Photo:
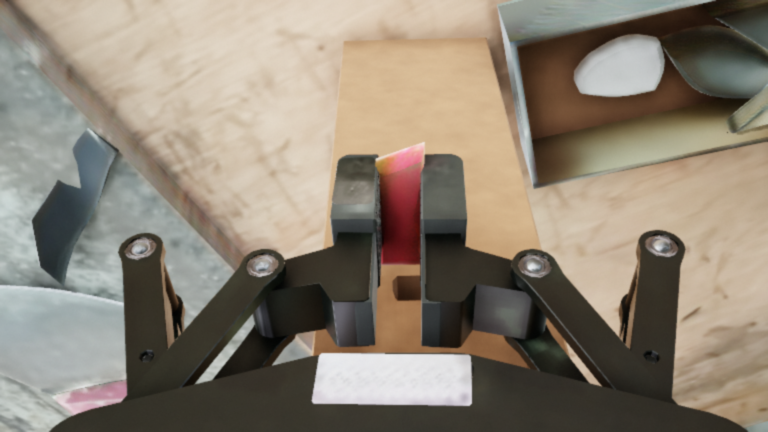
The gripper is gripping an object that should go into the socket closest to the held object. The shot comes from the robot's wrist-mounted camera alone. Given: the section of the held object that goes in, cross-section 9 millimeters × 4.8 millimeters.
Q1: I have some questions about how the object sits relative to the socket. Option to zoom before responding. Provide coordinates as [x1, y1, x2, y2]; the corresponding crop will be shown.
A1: [250, 30, 570, 350]
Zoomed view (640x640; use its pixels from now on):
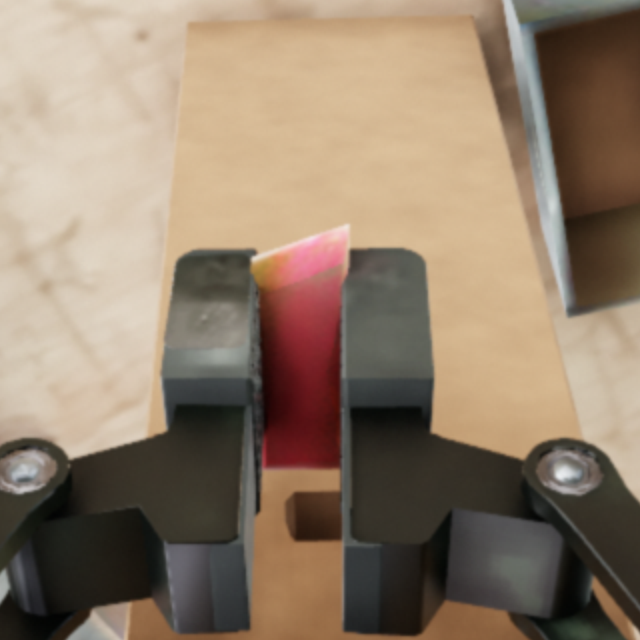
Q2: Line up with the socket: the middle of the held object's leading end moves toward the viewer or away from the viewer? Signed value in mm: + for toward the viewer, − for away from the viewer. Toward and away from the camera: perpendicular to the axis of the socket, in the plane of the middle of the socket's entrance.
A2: -5
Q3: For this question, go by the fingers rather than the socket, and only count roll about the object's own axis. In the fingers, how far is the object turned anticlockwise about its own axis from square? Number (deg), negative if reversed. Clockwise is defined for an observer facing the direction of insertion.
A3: 0
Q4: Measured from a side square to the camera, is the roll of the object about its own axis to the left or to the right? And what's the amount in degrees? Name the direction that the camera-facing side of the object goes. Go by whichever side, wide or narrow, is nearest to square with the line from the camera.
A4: 2 degrees left
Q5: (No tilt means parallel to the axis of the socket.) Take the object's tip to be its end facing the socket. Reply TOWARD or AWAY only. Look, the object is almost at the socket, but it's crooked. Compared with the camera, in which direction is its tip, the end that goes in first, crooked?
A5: TOWARD
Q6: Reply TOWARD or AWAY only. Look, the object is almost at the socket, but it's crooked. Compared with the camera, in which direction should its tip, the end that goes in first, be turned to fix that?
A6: AWAY
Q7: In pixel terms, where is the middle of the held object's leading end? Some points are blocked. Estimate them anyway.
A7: (303, 463)
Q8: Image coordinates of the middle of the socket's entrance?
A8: (340, 515)
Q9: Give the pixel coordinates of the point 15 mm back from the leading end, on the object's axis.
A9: (300, 343)
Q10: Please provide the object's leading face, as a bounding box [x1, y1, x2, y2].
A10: [259, 450, 345, 477]
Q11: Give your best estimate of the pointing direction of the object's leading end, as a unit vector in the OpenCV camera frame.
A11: [0.03, 0.81, 0.59]
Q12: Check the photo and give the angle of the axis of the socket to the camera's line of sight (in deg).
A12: 46
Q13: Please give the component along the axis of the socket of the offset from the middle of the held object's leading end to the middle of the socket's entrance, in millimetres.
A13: 12
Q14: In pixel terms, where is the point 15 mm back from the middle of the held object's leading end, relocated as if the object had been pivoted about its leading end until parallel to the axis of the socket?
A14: (301, 347)
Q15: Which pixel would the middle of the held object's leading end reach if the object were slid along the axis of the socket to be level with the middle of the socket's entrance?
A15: (304, 544)
